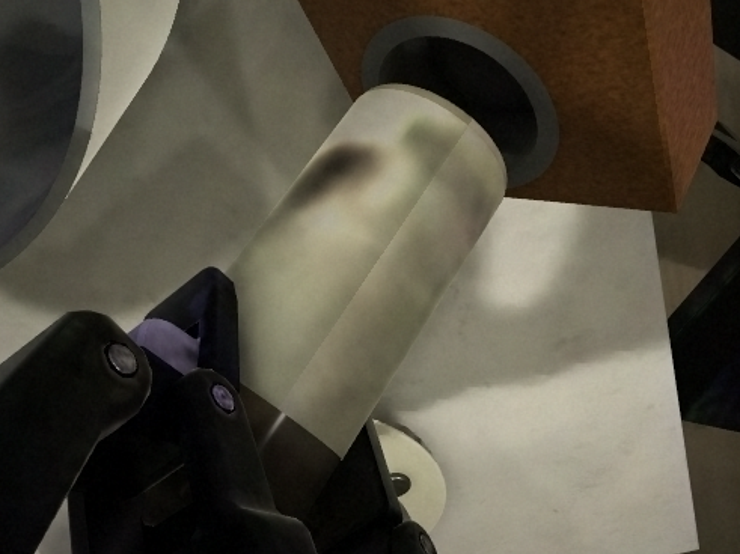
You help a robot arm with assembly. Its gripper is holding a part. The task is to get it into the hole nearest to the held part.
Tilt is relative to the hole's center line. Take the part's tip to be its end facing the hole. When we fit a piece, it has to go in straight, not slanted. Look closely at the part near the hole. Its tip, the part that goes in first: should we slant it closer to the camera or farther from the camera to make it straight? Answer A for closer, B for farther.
B

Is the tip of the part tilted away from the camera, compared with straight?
No

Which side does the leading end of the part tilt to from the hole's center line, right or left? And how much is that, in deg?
right, 1°
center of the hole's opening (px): [453, 112]
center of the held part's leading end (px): [432, 146]
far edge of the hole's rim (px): [424, 155]
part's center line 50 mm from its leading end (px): [326, 292]
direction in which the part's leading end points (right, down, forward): [0.54, -0.78, 0.32]
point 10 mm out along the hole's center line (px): [437, 136]
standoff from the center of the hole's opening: 13.7 mm
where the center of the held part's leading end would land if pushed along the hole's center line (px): [455, 113]
